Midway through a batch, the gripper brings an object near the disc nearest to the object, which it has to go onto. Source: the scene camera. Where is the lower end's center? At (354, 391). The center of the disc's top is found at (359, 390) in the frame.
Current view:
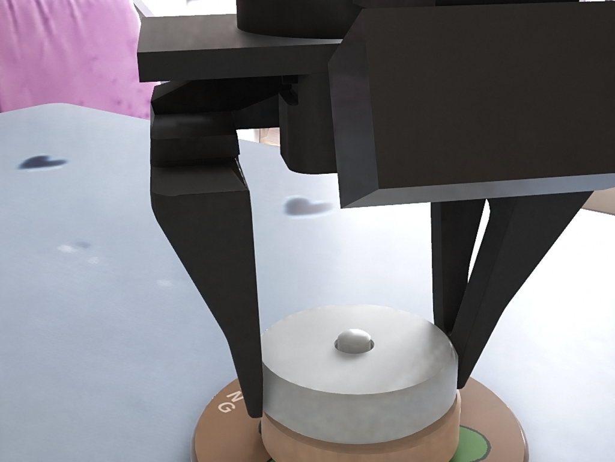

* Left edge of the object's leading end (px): (259, 389)
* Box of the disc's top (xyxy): [260, 342, 461, 450]
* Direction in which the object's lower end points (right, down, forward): [0.02, 0.94, 0.34]
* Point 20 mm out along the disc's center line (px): (360, 327)
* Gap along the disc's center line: 0.7 mm
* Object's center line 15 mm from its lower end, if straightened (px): (354, 344)
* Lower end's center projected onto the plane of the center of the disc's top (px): (353, 393)
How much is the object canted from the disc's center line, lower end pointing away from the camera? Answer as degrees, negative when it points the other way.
-1
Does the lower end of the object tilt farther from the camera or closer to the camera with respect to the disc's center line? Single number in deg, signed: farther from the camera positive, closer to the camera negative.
-1
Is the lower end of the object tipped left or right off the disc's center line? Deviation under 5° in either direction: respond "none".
none
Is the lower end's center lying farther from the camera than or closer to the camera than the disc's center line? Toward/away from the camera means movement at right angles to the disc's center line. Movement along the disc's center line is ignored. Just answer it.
Closer
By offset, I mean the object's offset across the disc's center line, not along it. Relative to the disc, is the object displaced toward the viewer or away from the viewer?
Toward the viewer
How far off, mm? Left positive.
1.6 mm
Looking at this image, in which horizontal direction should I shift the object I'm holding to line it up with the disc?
To the right.
